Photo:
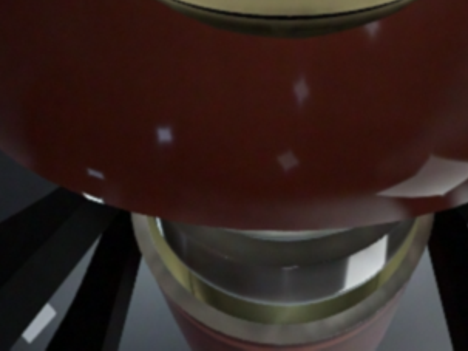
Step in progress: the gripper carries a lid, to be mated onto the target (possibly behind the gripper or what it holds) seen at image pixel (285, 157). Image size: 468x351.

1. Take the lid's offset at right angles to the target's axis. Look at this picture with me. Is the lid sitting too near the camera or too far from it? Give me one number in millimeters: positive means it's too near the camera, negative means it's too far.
-6.3 mm
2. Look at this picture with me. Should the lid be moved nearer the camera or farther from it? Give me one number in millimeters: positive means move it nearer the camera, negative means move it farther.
+6.3 mm
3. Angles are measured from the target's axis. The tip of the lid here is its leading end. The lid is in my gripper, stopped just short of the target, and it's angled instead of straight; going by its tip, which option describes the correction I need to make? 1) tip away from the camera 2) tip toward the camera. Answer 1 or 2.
1
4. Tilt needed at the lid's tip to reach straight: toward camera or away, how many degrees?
Away, 4°
